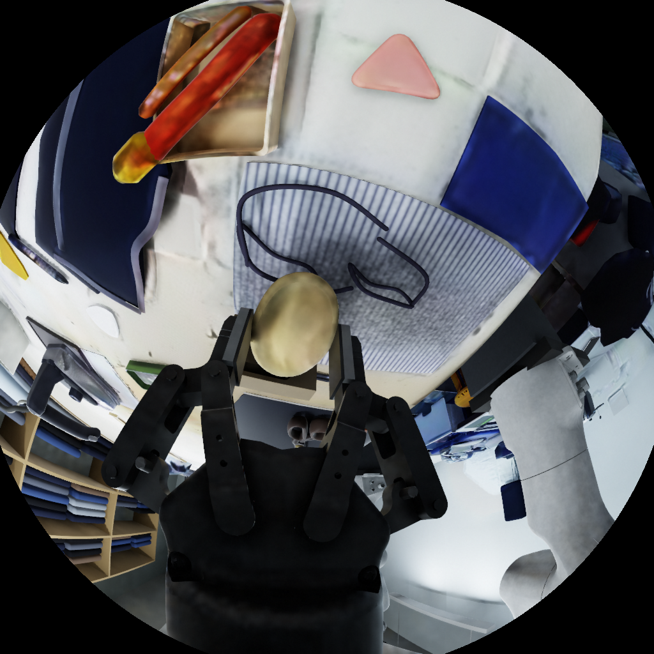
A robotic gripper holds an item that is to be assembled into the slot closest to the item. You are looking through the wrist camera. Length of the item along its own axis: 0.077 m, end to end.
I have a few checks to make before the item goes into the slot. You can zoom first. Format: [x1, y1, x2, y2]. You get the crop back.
[180, 200, 390, 410]
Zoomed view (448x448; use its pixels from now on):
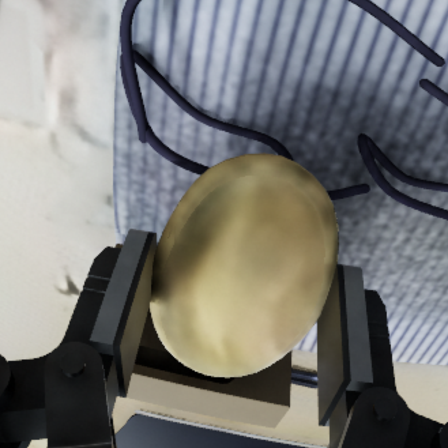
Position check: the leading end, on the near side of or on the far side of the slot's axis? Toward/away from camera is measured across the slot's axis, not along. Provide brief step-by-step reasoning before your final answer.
Leading end at (209, 372), slot at (179, 364)
Gap along the axis ≈ 10.2 mm
Pushed straight in, it lands at (203, 387)
Its miss has a component of 13.6 px to the near side
Scale that way ≈ 2.56 px/mm
Offset = 13.6 / 2.56 = 5.3 mm
Answer: near side
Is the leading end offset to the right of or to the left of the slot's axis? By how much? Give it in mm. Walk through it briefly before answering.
Leading end at (209, 372), slot at (179, 364)
Gap along the axis ≈ 10.2 mm
Pushed straight in, it lands at (203, 387)
Its miss has a component of 30.0 px right
Scale that way ≈ 2.99 px/mm
Offset = 30.0 / 2.99 = 10.0 mm
Answer: right, 10.0 mm
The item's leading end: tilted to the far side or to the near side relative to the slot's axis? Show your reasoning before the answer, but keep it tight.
Leading end at (209, 372)
50 mm back along its center line: (250, 250)
If it were straight, that would be at (250, 271)
The difference has a component of 21.3 px to the far side
At about 2.89 px/mm, that's 21.3 / 2.89 = 7.4 mm
Its tail end leans asin(7.4 / 50) = 9° that way, so its leading end points to the near side
Answer: near side
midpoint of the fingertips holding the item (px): (239, 283)
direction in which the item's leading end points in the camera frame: [-0.34, 0.74, 0.58]
